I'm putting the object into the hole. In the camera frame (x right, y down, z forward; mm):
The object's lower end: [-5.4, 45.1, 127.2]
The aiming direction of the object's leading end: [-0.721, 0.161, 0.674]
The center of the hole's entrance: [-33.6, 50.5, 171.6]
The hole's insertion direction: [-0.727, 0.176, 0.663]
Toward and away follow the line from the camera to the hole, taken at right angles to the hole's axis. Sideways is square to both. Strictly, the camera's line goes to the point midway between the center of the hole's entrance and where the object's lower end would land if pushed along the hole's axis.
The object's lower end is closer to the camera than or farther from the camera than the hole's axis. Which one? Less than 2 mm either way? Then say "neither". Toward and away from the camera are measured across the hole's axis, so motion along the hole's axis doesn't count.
closer

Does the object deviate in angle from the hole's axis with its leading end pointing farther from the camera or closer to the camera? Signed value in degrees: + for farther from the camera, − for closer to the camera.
0.5

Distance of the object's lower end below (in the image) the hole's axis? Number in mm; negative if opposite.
7.2

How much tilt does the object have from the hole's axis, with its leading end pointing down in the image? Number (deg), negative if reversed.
-1.0
